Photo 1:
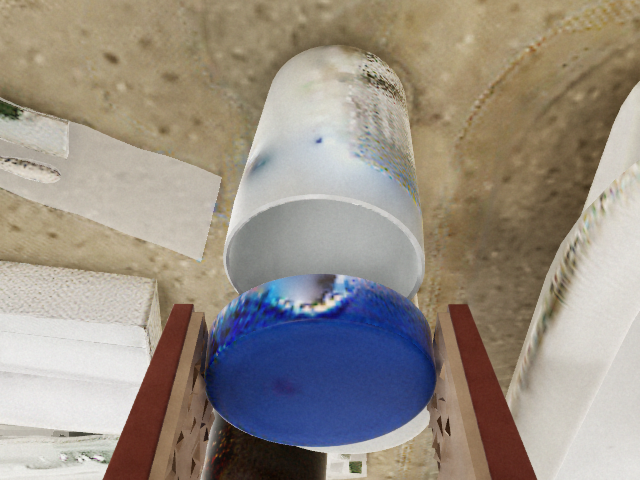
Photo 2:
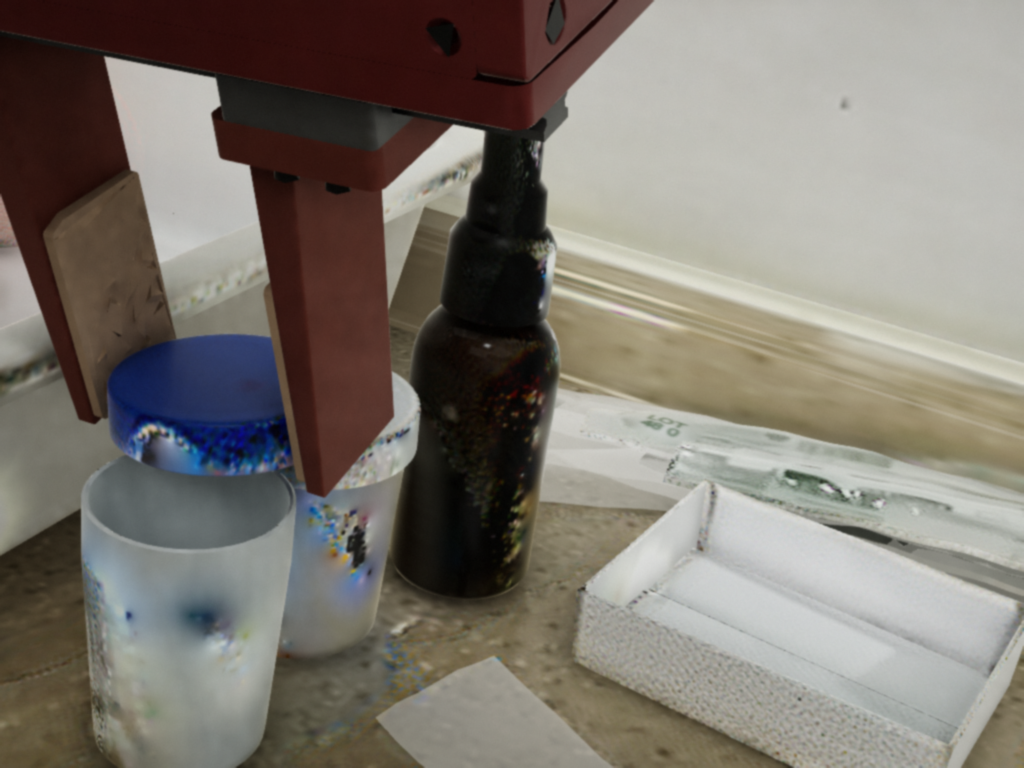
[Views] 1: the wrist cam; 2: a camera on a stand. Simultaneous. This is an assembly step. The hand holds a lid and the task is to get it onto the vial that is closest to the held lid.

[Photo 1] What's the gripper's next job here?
Tilt the lid's tail end 5° left, pivoting on its leading end. Shift the lid 9.7 mm toward the camera. Then slide it straight on.
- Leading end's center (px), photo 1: [319, 346]
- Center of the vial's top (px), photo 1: [323, 270]
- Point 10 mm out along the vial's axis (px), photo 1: [319, 314]
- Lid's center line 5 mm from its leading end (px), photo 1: [320, 369]
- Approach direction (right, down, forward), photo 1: [0.06, -0.72, 0.69]
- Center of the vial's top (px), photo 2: [190, 494]
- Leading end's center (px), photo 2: [227, 424]
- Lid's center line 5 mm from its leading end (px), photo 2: [226, 398]
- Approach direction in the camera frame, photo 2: [-0.13, 0.90, 0.42]
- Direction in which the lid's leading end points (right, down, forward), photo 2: [-0.06, 0.91, 0.40]
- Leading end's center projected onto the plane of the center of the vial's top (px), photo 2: [224, 472]
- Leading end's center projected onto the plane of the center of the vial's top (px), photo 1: [323, 304]
